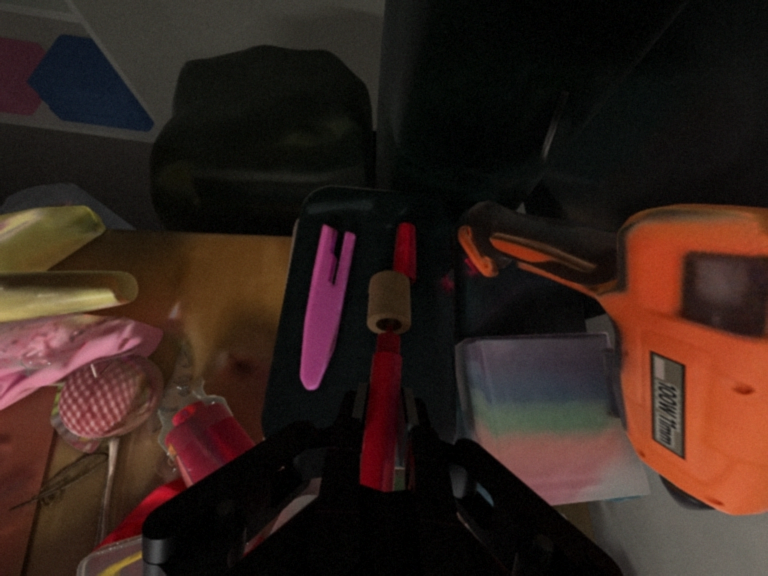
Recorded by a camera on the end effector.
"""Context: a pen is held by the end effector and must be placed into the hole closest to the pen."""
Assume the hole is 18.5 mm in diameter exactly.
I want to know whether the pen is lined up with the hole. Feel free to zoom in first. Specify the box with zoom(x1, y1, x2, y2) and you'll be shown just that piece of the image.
zoom(350, 280, 490, 420)
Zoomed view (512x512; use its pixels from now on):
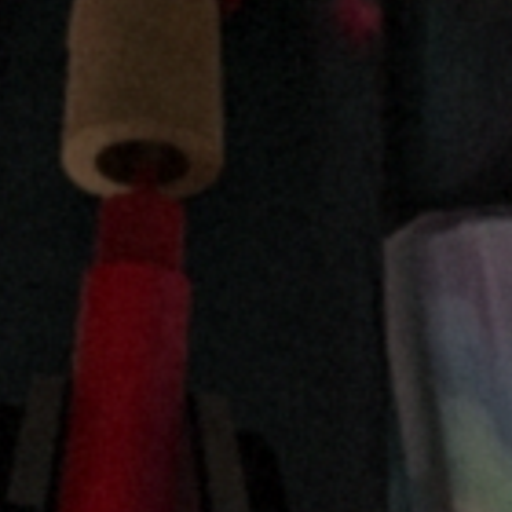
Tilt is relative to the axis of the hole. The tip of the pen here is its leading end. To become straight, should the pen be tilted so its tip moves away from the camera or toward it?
It should be tilted so its tip moves away from the camera.
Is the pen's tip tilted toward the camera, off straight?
Yes.
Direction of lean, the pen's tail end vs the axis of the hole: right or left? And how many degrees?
3° left
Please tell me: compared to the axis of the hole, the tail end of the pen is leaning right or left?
Left
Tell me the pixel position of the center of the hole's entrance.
[142, 164]
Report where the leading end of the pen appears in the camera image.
[146, 164]
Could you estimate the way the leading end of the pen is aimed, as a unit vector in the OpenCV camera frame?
[0.09, -0.84, 0.54]
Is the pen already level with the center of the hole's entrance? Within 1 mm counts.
Yes
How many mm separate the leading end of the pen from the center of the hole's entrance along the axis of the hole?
0.9 mm
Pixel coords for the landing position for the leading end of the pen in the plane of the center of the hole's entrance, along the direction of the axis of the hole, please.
[146, 160]
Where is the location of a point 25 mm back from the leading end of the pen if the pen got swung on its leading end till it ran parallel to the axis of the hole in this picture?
[143, 291]
